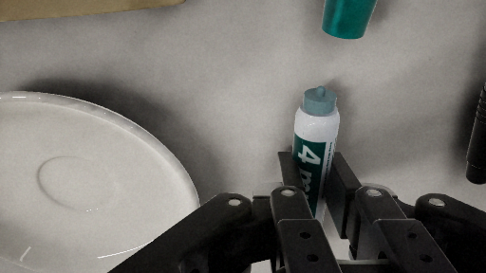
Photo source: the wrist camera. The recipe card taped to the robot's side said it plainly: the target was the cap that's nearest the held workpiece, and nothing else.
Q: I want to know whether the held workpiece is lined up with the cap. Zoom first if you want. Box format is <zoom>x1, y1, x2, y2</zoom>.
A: <zoom>270, 10, 470, 210</zoom>
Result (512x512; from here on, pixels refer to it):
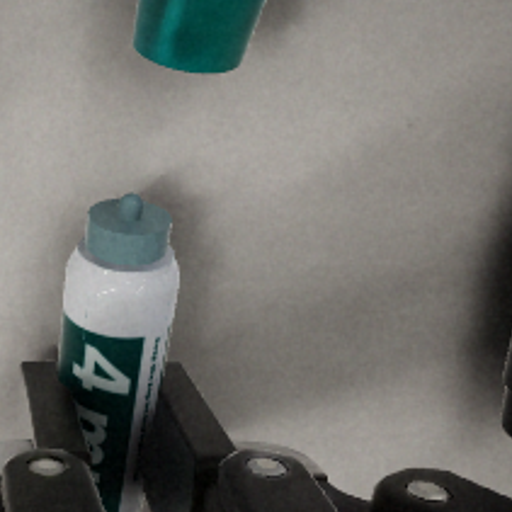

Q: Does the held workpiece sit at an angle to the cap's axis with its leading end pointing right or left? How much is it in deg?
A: left, 6°

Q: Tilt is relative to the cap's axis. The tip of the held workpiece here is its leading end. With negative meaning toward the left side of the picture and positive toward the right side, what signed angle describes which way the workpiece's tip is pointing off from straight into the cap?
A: -6°

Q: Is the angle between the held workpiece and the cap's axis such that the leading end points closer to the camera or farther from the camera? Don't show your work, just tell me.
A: farther

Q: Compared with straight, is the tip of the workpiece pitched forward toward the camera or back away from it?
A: The tip is pitched back away from the camera.
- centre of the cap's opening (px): (186, 51)
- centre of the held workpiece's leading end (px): (132, 193)
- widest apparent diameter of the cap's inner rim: 102 px
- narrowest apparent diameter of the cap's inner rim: 36 px
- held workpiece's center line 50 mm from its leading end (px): (99, 453)
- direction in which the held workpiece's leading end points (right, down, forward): [0.01, -0.85, -0.53]
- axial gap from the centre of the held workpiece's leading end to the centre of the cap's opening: 23 mm
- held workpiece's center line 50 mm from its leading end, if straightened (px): (73, 432)
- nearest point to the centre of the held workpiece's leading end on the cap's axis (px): (148, 197)
